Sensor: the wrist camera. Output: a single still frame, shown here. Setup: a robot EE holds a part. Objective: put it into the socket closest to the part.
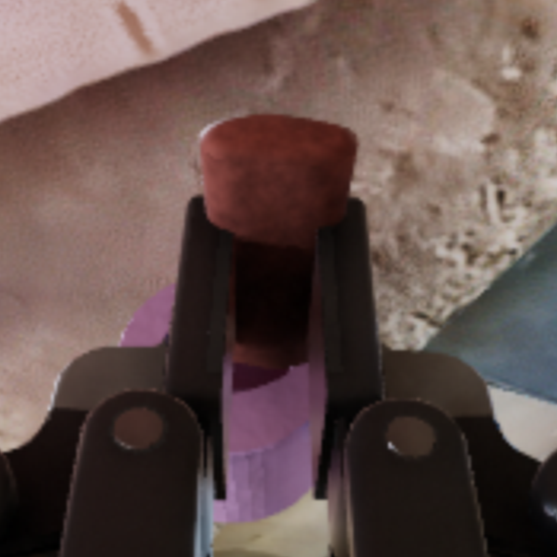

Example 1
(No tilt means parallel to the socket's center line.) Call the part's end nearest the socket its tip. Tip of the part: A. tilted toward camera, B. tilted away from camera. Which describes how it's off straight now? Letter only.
A

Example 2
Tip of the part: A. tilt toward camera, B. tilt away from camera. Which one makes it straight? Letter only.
B

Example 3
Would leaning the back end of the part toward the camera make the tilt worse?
No

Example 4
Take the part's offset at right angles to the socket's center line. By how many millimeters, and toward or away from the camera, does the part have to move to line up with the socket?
4 mm away from the camera.

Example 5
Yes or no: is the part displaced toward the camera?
Yes

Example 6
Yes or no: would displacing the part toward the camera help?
No

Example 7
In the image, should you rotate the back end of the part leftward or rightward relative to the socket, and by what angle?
Leftward, 2°

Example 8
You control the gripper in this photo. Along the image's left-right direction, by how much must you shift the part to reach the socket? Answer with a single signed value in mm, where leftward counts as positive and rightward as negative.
+8 mm

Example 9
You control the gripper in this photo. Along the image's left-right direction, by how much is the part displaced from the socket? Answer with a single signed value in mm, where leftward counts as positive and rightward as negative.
-8 mm
